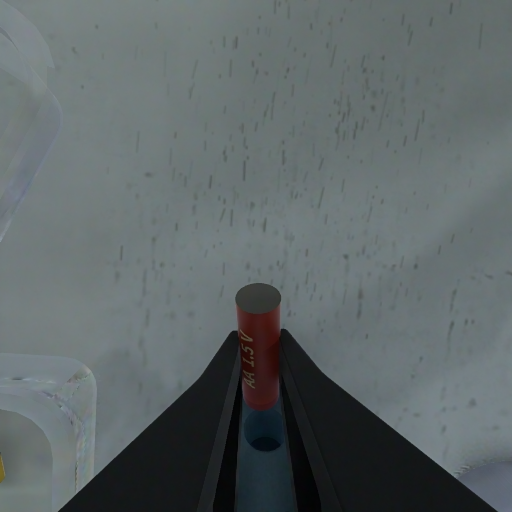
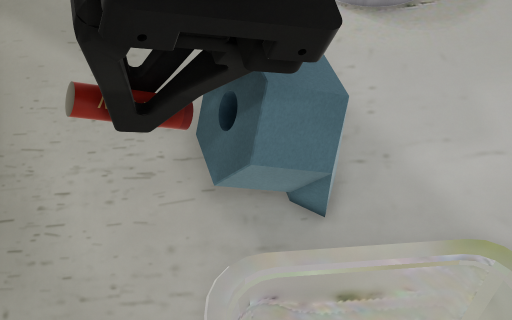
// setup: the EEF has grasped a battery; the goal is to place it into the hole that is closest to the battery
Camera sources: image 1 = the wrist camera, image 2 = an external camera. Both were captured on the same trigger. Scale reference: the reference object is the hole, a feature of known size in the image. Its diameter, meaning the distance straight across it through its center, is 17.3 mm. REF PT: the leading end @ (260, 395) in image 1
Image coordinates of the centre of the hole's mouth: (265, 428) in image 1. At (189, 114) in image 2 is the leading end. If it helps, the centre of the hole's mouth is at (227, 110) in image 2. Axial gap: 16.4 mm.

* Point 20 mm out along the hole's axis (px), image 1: (265, 399)
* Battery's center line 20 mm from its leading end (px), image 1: (260, 361)
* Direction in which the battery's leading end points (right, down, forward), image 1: [0.03, 0.83, 0.56]
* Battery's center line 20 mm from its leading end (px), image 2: (143, 108)
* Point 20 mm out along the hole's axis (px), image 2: (184, 104)
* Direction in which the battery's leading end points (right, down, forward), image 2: [0.87, 0.09, 0.49]
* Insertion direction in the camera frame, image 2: [0.87, 0.09, 0.48]
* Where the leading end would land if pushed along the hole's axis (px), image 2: (224, 119)
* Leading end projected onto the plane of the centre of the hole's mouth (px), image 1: (261, 418)
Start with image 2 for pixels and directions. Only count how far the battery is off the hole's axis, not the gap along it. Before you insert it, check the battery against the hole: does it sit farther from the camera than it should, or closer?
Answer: Farther
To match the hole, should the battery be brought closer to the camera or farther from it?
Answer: Closer
